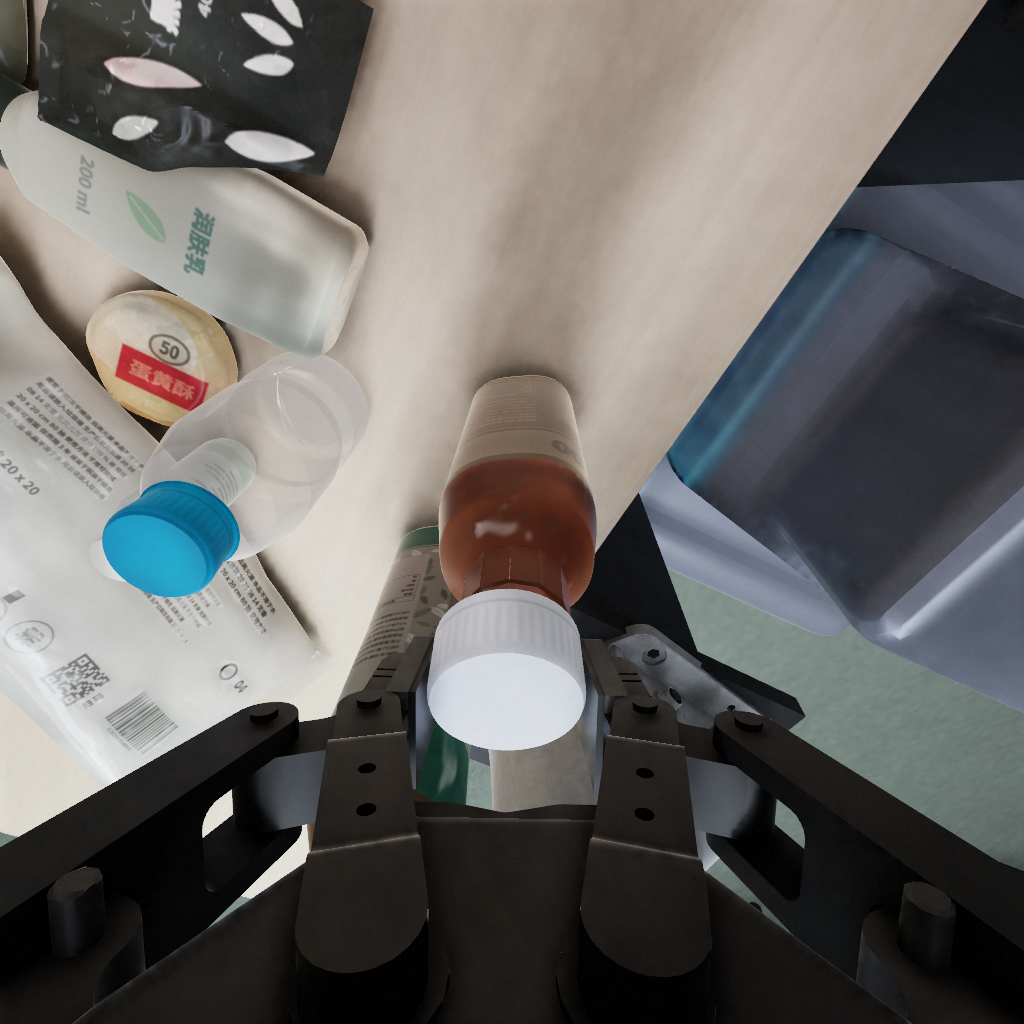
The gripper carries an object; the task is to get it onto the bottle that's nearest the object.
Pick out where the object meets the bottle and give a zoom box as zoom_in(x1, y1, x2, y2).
zoom_in(400, 500, 620, 720)
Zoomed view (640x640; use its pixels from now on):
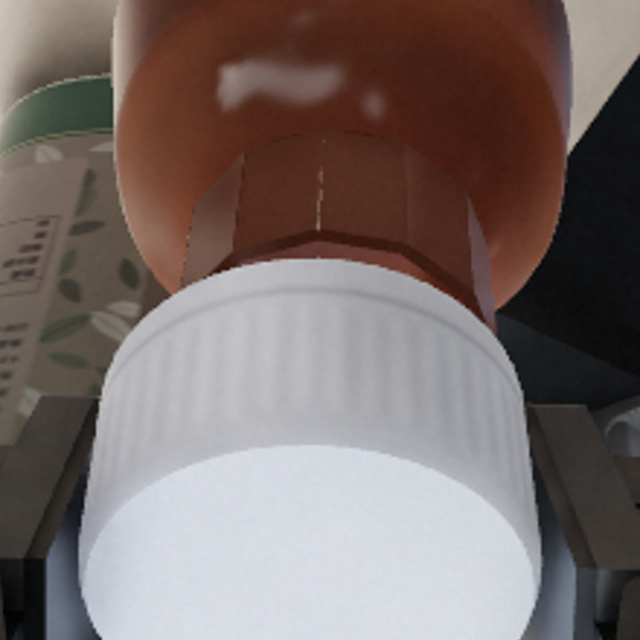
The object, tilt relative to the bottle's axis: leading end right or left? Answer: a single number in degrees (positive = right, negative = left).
-2
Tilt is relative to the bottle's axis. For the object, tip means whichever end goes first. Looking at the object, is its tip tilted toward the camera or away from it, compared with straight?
toward
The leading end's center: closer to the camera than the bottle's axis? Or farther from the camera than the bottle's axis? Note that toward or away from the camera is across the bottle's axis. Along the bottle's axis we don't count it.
closer
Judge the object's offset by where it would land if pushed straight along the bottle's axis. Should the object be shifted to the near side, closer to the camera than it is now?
No
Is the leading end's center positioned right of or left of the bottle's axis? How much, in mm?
1.6 mm left
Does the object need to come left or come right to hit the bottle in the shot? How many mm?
Right, 1.6 mm
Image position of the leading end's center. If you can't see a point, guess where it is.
(312, 405)
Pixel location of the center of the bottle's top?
(331, 363)
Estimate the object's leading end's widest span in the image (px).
415
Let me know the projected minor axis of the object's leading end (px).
289
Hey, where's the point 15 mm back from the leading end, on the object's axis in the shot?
(310, 539)
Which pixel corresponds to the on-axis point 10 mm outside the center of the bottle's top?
(328, 435)
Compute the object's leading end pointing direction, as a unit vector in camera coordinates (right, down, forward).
[0.01, -0.56, 0.83]
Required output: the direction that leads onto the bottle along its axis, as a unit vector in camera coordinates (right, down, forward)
[0.03, -0.50, 0.87]
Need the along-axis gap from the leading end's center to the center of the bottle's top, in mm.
10.3
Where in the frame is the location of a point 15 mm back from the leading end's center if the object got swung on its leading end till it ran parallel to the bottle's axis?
(305, 529)
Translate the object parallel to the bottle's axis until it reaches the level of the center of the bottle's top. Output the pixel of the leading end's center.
(316, 332)
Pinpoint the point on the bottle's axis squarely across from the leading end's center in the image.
(328, 437)
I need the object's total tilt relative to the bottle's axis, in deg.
5
